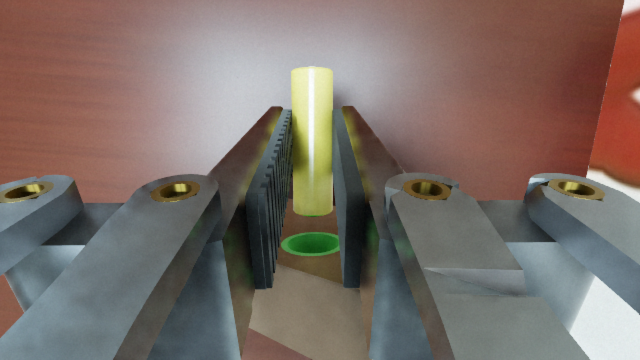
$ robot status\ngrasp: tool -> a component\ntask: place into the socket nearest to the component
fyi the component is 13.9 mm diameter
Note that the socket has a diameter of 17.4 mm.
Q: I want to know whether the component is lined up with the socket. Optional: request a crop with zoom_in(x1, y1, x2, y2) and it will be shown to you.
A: zoom_in(160, 10, 420, 270)
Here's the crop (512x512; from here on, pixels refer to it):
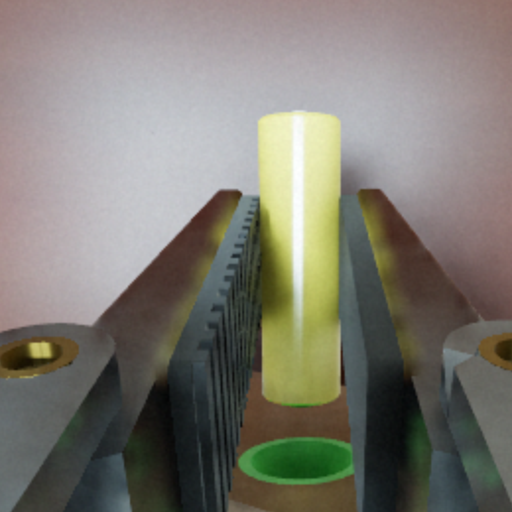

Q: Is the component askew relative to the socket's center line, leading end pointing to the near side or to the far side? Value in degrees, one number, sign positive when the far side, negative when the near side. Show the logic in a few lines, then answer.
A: If it were straight, the component would be seen about 73° from end-on
It's seen about 74° from end-on
Its back end leans 74 - 73 = 1° to the far side, so its leading end points to the near side
Answer: -1

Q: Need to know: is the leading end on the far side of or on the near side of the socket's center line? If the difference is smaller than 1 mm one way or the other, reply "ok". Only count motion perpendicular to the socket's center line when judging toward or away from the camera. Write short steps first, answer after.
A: Leading end at (301, 403), socket at (302, 458)
Gap along the axis ≈ 6.9 mm
Pushed straight in, it lands at (302, 439)
Its miss has a component of 18.8 px to the far side
Scale that way ≈ 2.01 px/mm
Offset = 18.8 / 2.01 = 9.4 mm
Answer: Far side

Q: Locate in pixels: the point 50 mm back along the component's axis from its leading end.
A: (299, 117)

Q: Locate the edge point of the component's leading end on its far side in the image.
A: (301, 394)

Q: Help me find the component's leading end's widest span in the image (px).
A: 71 px

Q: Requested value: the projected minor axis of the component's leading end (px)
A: 20 px

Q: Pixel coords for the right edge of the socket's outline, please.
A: (353, 457)

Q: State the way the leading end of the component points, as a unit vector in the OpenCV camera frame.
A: [0.00, 0.98, 0.17]
